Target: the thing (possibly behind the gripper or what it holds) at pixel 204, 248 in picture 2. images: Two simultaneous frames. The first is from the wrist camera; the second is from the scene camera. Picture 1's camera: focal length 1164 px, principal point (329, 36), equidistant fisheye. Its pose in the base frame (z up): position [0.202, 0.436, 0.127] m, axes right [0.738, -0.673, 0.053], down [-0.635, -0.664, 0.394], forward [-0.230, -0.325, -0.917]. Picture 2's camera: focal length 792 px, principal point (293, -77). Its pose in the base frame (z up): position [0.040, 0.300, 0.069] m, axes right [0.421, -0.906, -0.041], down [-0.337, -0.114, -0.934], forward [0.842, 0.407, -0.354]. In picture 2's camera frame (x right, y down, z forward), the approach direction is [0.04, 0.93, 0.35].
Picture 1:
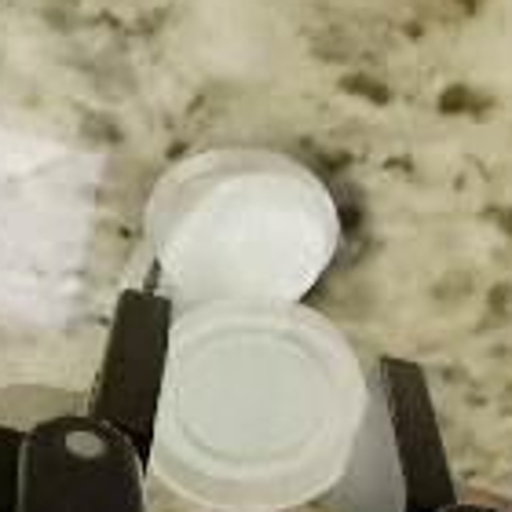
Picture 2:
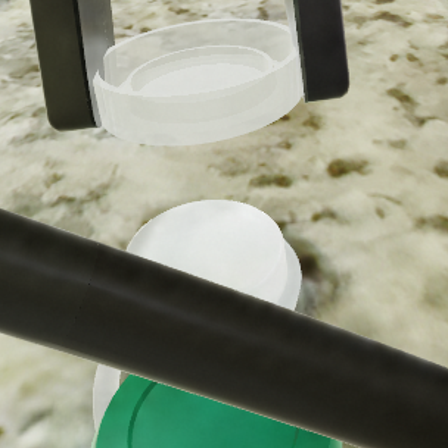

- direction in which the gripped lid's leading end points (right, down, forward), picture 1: [-0.07, -0.23, 0.97]

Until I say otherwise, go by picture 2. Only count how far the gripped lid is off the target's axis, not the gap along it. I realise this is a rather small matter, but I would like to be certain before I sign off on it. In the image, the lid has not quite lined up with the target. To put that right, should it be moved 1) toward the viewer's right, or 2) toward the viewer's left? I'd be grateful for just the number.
2

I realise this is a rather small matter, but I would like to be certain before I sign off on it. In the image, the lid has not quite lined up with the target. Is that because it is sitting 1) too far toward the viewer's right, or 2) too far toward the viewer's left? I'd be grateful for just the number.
1
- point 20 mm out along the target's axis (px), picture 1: (239, 329)
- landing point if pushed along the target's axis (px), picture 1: (251, 267)
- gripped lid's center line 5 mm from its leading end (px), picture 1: (251, 411)
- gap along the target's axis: 31.2 mm
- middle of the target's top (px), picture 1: (240, 253)
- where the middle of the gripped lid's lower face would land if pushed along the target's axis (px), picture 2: (218, 256)
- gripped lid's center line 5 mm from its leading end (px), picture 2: (199, 66)
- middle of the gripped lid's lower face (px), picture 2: (203, 96)
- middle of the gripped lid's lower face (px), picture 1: (250, 392)

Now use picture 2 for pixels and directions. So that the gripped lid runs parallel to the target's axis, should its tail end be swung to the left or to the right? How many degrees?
right, 1 degree
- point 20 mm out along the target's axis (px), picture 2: (194, 150)

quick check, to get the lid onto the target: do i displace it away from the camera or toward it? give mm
away from the camera, 2.4 mm

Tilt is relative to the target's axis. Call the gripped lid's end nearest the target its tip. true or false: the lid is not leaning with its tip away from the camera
true

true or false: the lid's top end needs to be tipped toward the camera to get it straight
true

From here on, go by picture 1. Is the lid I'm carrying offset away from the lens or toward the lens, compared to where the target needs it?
It's offset away from the lens.

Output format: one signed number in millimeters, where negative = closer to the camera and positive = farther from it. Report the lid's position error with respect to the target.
2.7
